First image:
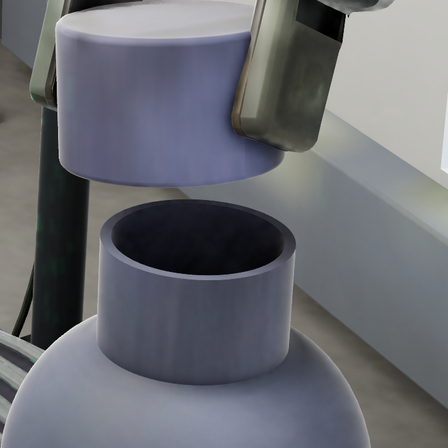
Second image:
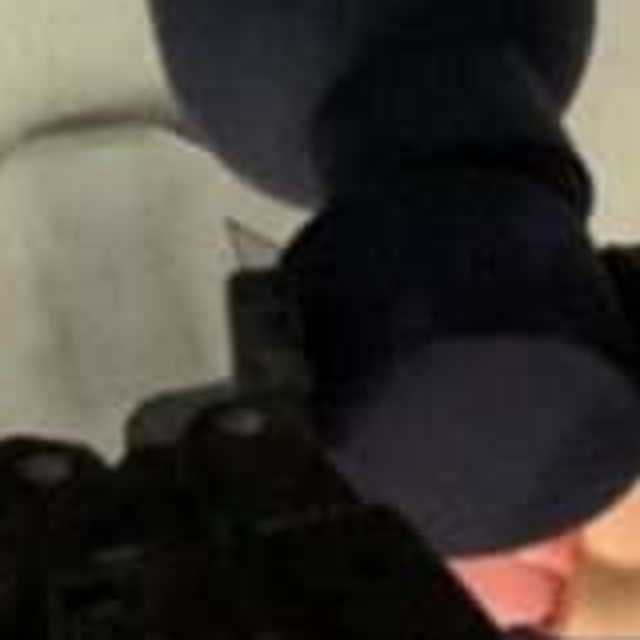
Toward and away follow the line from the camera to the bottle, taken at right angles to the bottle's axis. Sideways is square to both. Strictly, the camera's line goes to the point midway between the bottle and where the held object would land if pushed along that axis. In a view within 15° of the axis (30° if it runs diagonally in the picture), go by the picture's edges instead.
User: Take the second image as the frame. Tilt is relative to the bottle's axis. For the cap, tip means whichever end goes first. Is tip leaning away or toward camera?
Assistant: away
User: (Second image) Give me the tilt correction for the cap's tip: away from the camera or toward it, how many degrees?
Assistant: Toward the camera, 7.1°
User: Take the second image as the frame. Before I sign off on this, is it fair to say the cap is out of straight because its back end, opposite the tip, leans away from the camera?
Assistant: No
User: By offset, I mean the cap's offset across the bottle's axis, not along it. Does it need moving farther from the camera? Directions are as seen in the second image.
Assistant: Yes.
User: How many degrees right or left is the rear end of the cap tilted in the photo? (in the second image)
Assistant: 5.5° left.
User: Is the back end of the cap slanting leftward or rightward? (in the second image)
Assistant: It slants leftward.
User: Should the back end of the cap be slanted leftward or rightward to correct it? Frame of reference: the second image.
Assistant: It should be slanted rightward.
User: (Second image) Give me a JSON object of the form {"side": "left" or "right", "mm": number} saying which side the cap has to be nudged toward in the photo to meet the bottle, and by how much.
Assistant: {"side": "right", "mm": 7}
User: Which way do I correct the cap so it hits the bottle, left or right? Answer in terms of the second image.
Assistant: right
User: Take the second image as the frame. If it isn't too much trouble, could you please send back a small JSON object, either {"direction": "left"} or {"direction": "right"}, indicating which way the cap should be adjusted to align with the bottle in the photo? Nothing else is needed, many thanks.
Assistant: {"direction": "right"}
